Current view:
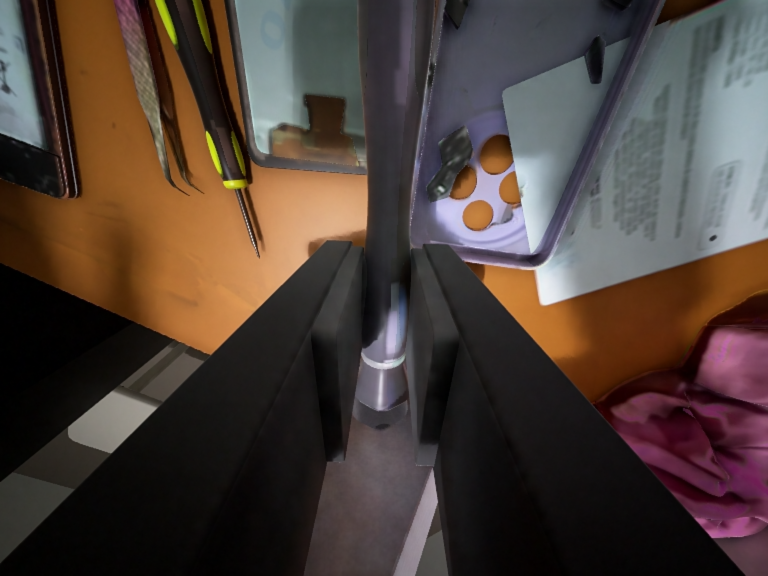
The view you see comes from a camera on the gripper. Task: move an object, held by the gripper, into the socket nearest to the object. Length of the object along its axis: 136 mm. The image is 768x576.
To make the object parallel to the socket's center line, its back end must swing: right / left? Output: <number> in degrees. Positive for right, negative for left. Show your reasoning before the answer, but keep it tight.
Leading end at [382, 389]
50 mm back along its center line: [388, 233]
If it were straight, that would be at [370, 234]
The difference has a component of 18.0 px right
At about 4.35 px/mm, that's 18.0 / 4.35 = 4.1 mm
Its back end leans asin(4.1 / 50) = 5° that way, so its leading end points left
So: -5

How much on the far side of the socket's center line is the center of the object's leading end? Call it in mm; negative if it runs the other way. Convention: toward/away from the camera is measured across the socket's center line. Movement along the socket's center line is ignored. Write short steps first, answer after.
Leading end at [382, 389], socket at [380, 401]
Gap along the axis ≈ 8.3 mm
Pushed straight in, it lands at [383, 407]
Its miss has a component of 5.7 px toward the camera
Scale that way ≈ 2.56 px/mm
Offset = 5.7 / 2.56 = 2.2 mm
So: -2.2

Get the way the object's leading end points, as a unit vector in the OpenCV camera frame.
[-0.03, 0.90, 0.44]
